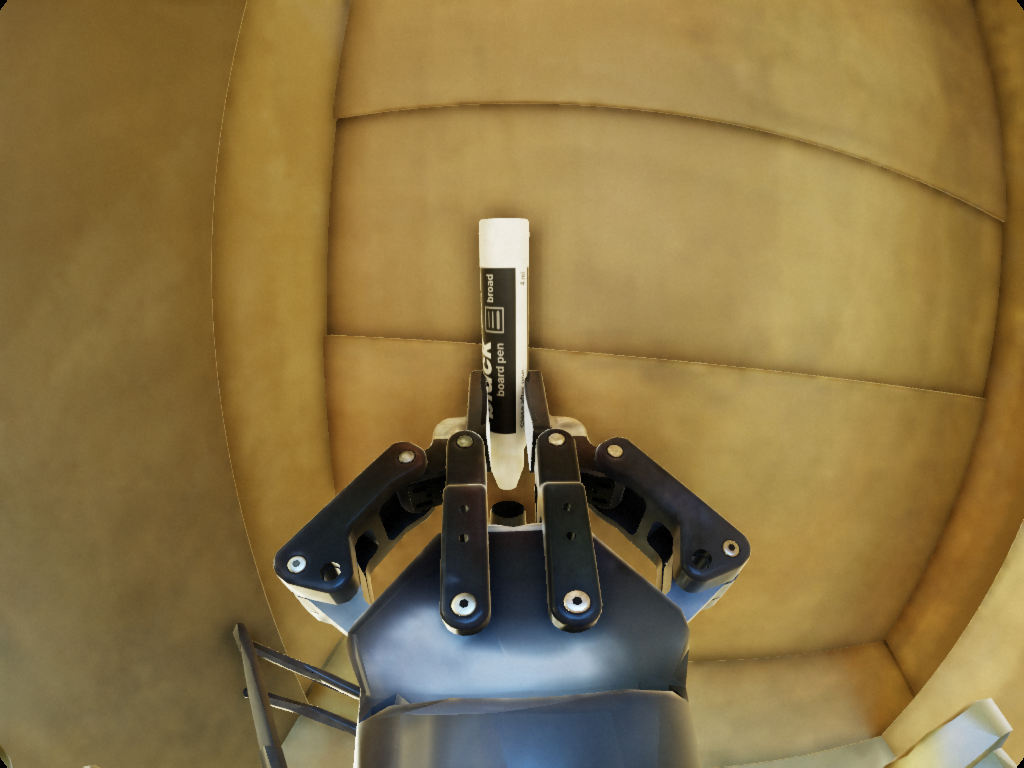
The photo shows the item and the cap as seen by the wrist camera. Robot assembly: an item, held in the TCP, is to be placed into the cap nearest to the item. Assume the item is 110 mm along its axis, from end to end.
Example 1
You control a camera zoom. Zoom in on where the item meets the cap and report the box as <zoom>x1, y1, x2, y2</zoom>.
<zoom>430, 390, 620, 580</zoom>
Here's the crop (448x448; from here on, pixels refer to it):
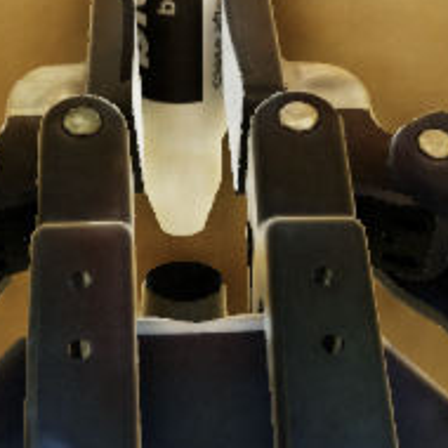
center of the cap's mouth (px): (183,282)
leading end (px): (182,224)
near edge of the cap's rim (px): (183,302)
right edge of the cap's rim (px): (222,282)
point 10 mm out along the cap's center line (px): (184,236)
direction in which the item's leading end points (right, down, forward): [0.01, 0.95, 0.31]
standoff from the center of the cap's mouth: 11 mm
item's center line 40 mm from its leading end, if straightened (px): (183,17)
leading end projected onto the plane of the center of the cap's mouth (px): (181,276)

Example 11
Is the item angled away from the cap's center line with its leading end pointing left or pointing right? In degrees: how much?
right, 1 deg

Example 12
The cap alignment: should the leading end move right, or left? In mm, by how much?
0 mm

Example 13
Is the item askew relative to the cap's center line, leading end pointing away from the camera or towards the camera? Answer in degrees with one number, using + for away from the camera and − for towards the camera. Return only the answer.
3

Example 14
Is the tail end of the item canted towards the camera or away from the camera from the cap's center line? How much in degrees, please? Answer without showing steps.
towards, 3 deg
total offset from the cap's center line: 2 mm
